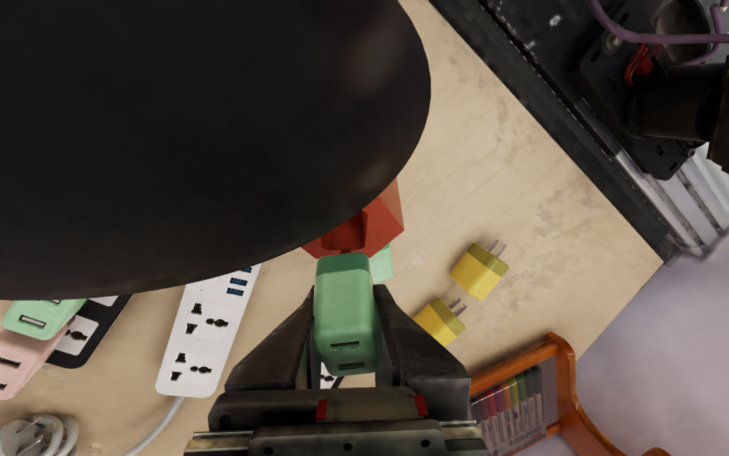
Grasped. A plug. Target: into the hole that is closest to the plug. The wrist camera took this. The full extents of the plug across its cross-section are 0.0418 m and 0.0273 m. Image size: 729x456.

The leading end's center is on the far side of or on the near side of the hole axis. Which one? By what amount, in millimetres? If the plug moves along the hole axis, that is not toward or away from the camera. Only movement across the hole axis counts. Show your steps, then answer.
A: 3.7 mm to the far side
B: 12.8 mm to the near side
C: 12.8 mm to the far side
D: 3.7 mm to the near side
Leading end at (347, 256), hole at (343, 231)
Gap along the axis ≈ 15.5 mm
Pushed straight in, it lands at (346, 235)
Its miss has a component of 3.5 px to the far side
Scale that way ≈ 0.94 px/mm
Offset = 3.5 / 0.94 = 3.7 mm
=> A

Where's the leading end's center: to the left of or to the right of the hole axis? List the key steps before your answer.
Leading end at (347, 256), hole at (343, 231)
Gap along the axis ≈ 15.5 mm
Pushed straight in, it lands at (346, 235)
Its miss has a component of 3.6 px right
Scale that way ≈ 1.64 px/mm
Offset = 3.6 / 1.64 = 2.2 mm
=> Right

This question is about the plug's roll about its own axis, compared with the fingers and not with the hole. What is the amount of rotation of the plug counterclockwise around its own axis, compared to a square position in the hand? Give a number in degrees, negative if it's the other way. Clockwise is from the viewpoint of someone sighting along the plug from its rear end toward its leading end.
+9

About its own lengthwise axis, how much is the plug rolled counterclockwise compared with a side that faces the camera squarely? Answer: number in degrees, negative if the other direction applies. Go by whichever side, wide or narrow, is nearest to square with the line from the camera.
+10

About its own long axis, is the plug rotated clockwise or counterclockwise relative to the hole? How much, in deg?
11 deg counterclockwise

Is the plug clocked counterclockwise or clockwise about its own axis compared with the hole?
Counterclockwise

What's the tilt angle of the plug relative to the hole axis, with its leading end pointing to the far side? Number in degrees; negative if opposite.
+14
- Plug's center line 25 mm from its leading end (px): (347, 290)
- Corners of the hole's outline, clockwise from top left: (317, 209), (368, 209), (364, 250), (321, 250)
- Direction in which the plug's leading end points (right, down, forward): [-0.04, -0.65, 0.76]
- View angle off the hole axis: 55 deg
